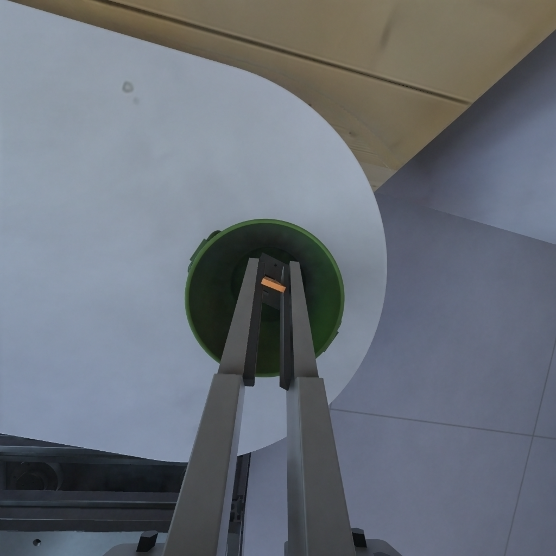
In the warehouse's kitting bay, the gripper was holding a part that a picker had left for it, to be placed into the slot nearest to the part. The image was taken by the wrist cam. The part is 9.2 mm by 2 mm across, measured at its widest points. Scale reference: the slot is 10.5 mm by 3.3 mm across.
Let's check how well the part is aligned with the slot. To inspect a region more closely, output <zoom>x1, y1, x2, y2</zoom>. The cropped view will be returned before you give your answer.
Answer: <zoom>230, 230, 330, 330</zoom>
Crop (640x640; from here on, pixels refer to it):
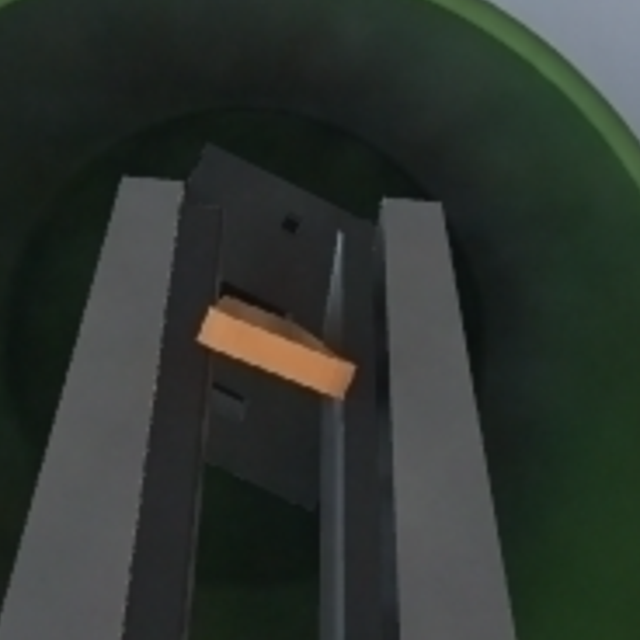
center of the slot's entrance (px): (250, 309)
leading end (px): (257, 316)
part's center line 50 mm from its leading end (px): (267, 335)
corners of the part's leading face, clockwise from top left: (226, 295), (294, 322), (287, 337), (220, 310)
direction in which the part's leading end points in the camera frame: [-0.06, -0.02, 1.00]
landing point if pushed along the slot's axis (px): (257, 315)

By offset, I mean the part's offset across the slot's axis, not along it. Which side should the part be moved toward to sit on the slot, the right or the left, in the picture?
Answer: left

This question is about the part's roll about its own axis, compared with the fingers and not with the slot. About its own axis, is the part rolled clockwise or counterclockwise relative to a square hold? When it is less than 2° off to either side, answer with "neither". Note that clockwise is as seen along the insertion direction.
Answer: clockwise

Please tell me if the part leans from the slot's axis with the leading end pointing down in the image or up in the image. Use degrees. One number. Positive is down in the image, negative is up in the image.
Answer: +1.6

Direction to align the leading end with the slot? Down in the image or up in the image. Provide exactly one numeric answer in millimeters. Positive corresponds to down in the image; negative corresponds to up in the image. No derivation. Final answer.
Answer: -1
